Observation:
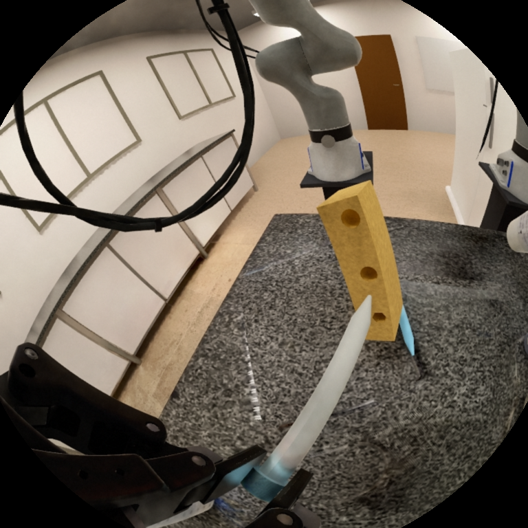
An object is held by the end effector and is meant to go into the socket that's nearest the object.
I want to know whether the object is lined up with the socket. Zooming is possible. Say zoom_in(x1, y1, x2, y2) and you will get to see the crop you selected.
zoom_in(330, 240, 450, 360)
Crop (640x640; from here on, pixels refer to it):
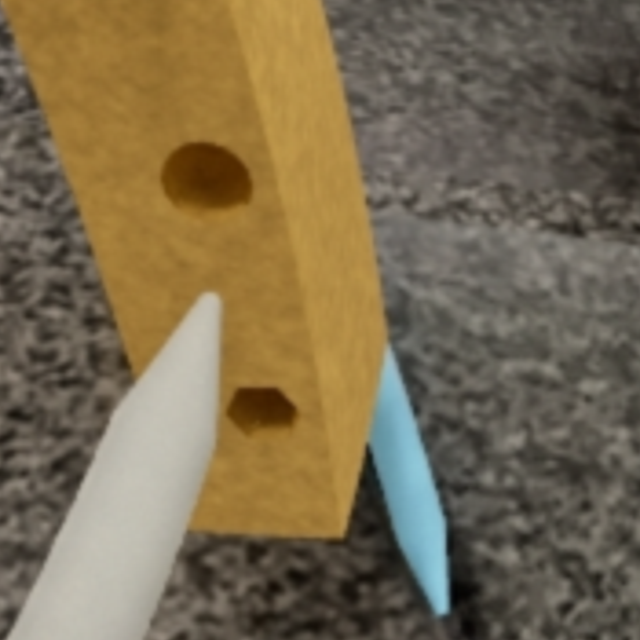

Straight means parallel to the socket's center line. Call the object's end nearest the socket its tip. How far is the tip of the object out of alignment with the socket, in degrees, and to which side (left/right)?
2 degrees, left

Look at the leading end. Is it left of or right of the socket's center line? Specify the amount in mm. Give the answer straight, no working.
6.7 mm right

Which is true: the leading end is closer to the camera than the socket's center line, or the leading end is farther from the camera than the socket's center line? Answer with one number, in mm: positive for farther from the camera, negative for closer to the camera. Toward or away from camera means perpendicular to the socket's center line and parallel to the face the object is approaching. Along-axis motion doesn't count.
-4.7

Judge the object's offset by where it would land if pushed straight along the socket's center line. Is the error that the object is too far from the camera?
No

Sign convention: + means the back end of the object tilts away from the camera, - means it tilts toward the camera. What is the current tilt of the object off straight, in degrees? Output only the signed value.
+6

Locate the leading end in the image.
(210, 300)

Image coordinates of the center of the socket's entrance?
(206, 183)

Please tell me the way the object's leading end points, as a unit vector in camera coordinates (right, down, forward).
[0.56, -0.61, 0.56]

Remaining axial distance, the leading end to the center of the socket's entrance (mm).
29.4 mm

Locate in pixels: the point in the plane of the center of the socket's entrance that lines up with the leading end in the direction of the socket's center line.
(254, 174)
